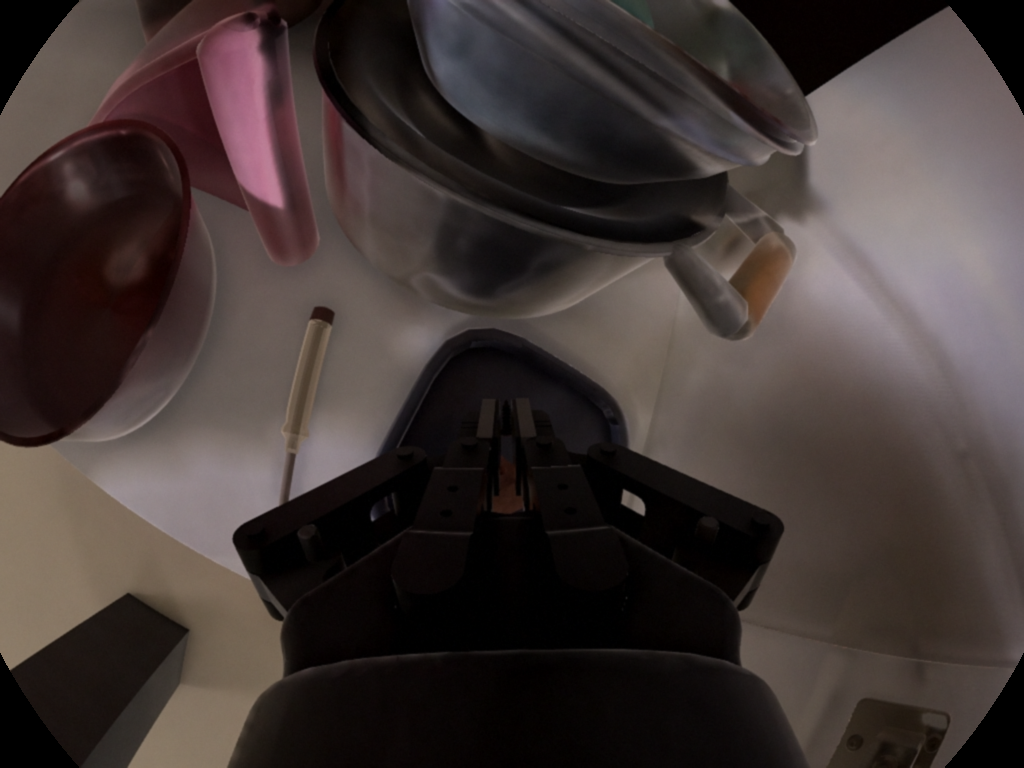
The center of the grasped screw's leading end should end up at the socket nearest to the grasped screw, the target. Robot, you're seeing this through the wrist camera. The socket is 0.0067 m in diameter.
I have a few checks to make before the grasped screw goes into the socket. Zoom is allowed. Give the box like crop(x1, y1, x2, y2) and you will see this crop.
crop(420, 380, 530, 490)
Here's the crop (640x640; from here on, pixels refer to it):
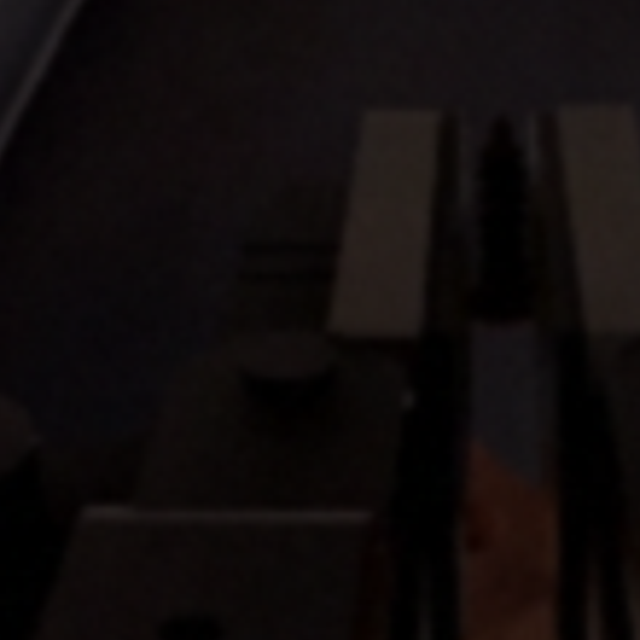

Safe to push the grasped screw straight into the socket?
Not yet. Tilt the grasped screw's back end 15.1° closer to the camera, pivoting on its leading end. Move the grasped screw 3.2 mm left and 2.7 mm closer to the camera. Then slide it straight in.

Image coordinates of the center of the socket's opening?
[460, 525]

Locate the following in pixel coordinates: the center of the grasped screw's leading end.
[504, 320]

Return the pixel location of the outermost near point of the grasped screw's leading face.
[504, 332]

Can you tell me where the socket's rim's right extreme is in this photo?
[508, 524]

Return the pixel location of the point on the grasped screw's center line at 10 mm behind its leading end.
[502, 180]

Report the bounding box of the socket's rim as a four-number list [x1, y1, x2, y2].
[413, 497, 508, 553]

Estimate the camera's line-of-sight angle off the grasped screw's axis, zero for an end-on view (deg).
73.8

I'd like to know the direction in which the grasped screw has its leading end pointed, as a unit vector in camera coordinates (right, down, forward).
[0.01, 0.99, 0.15]

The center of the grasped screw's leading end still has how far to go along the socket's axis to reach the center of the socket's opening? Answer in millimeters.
15.7 mm

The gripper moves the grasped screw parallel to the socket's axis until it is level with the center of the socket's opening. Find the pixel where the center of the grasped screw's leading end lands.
[504, 503]

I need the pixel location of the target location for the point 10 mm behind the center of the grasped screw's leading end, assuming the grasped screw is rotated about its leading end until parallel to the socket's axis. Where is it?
[504, 193]

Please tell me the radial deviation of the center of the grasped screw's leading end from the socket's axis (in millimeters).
4.2
